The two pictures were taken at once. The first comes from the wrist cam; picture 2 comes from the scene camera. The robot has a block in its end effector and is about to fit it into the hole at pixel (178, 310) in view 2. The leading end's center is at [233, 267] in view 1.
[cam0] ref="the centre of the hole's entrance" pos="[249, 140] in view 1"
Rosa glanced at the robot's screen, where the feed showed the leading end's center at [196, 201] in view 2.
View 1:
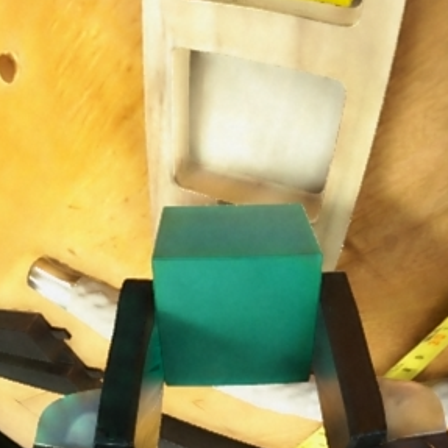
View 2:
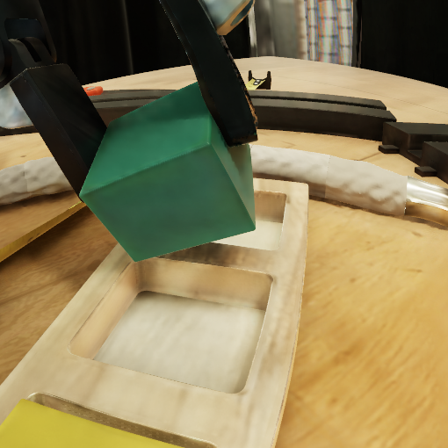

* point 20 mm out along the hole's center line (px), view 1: [219, 193]
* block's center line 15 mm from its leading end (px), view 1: [236, 304]
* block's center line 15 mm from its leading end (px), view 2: [168, 157]
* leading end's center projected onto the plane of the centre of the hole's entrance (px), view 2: [199, 247]
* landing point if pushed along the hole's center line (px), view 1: [250, 230]
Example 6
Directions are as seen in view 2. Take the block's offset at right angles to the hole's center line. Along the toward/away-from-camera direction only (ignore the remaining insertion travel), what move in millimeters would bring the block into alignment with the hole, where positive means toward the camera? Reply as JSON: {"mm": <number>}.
{"mm": 26.9}
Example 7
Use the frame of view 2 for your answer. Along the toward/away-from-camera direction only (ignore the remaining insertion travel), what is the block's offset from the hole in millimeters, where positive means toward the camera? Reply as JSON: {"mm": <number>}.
{"mm": -26.9}
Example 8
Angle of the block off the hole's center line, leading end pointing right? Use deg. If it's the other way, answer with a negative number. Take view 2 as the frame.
+24
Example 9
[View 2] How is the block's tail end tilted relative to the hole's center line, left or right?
left
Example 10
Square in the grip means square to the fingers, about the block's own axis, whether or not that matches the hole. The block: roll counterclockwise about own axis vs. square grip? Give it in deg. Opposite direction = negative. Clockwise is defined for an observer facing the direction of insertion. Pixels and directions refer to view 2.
-1
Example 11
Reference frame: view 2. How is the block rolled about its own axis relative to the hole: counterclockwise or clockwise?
counterclockwise
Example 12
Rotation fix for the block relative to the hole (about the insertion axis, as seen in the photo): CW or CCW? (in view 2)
CW
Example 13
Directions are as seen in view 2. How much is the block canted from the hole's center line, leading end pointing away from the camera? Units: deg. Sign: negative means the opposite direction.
+12
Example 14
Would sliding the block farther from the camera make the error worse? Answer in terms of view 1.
Yes
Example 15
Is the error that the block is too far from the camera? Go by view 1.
Yes
